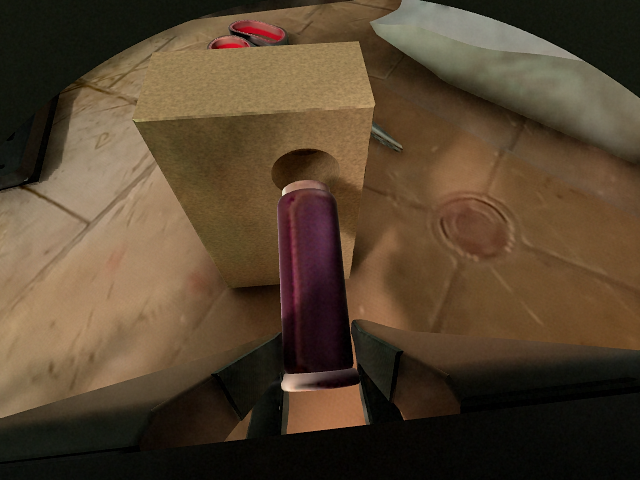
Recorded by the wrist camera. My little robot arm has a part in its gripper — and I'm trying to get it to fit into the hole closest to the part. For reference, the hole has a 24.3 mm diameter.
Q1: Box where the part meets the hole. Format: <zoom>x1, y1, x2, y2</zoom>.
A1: <zoom>110, 80, 490, 460</zoom>
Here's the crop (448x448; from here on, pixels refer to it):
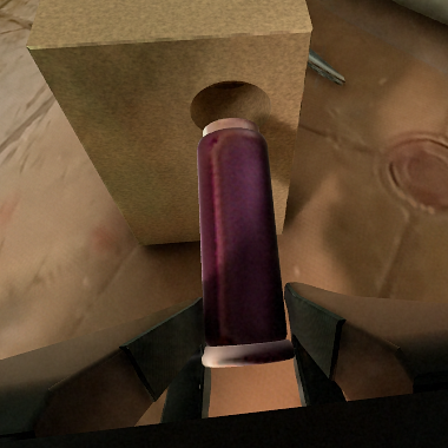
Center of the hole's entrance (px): (231, 111)
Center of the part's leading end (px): (231, 130)
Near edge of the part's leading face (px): (229, 116)
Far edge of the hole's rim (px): (233, 137)
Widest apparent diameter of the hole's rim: 82 px
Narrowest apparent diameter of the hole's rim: 56 px
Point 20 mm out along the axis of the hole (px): (235, 165)
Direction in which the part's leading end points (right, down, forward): [-0.08, -0.95, 0.31]
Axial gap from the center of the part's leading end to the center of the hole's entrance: 7.7 mm
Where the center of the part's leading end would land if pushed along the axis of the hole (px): (229, 110)
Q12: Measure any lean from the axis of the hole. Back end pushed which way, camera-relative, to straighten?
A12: Toward the camera.
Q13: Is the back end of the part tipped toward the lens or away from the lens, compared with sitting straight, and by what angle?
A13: Away from the lens, 13.9°
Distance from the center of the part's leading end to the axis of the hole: 0.6 mm
